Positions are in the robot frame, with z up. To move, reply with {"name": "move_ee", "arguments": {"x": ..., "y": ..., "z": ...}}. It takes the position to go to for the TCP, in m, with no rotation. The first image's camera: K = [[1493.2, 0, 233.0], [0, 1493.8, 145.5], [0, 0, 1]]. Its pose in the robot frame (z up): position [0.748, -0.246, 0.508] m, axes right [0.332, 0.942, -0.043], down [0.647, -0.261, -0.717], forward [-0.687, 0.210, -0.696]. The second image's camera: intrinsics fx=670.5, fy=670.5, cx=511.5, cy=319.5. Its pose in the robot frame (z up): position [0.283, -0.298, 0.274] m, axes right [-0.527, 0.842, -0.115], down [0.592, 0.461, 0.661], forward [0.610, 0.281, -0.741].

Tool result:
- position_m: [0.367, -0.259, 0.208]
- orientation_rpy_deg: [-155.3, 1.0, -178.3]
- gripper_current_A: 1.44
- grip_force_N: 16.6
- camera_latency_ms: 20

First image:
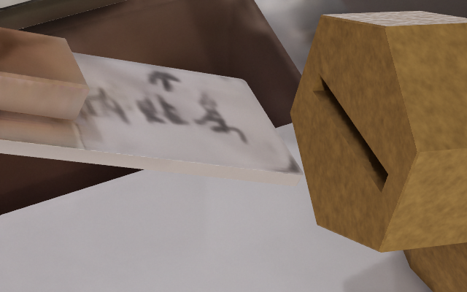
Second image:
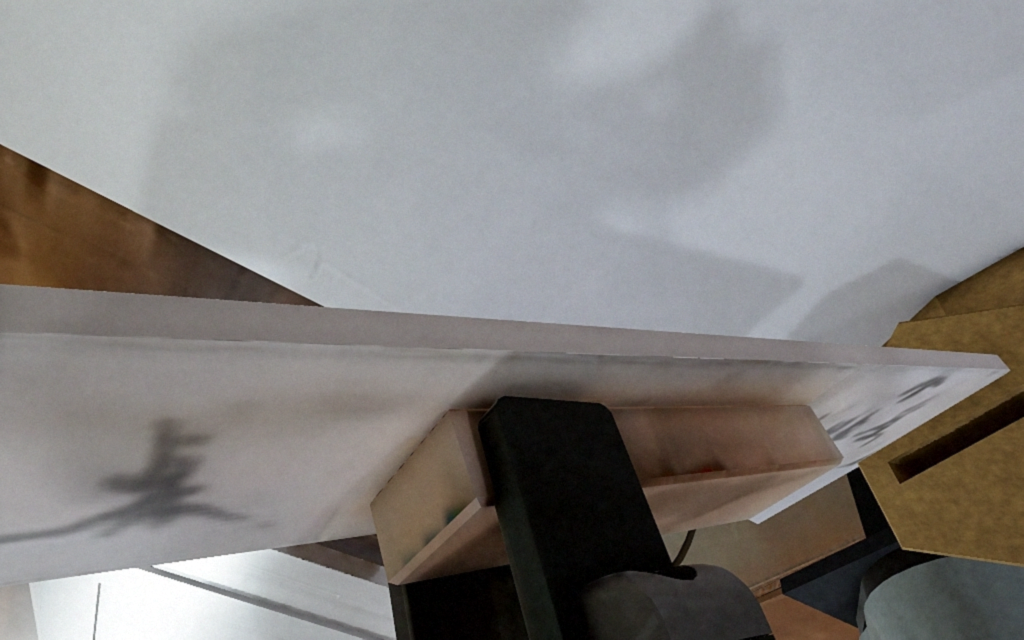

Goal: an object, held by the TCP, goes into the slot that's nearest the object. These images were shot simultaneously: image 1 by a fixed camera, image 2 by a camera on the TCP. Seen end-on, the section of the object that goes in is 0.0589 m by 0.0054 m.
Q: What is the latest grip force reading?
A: 16.6 N

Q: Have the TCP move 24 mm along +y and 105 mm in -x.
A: {"name": "move_ee", "arguments": {"x": 0.262, "y": -0.235, "z": 0.208}}

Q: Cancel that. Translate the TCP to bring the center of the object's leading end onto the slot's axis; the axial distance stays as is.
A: {"name": "move_ee", "arguments": {"x": 0.369, "y": -0.259, "z": 0.207}}
